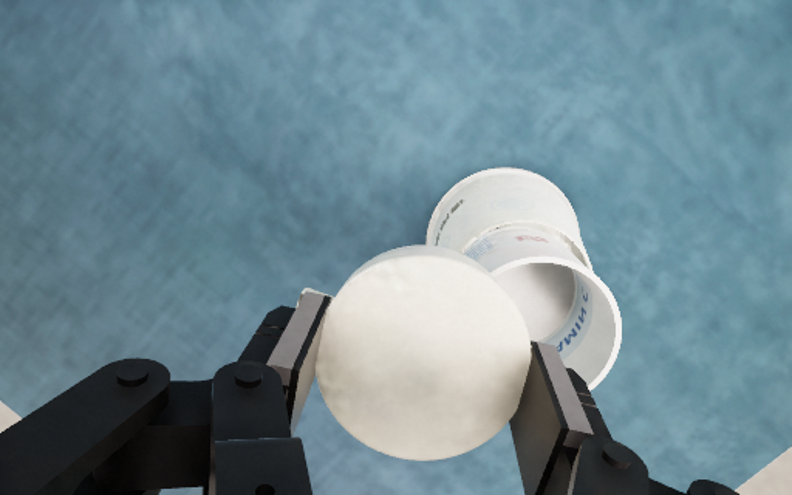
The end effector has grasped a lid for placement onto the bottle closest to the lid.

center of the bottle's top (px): [538, 335]
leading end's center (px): [421, 336]
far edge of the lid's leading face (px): [445, 420]
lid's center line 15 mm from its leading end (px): [422, 356]
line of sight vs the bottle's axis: 25°
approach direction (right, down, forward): [0.05, -0.23, 0.97]
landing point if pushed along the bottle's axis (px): [421, 326]
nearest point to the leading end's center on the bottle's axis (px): [544, 346]
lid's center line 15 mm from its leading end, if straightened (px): [420, 359]

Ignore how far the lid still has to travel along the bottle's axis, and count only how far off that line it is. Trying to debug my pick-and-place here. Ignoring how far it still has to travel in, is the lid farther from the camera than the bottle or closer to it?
Closer

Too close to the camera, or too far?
Too close.

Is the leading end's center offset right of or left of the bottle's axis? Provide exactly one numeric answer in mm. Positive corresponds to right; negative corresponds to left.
-32.7

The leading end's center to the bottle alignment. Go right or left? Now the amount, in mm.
right, 32.7 mm

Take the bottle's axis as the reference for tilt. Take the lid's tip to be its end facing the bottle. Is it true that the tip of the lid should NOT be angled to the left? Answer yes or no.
yes

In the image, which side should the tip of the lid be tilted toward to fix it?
Right

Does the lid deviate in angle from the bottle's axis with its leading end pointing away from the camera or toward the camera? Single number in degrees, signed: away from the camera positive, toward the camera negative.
+2

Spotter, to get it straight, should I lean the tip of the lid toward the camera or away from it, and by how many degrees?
Toward the camera, 2°
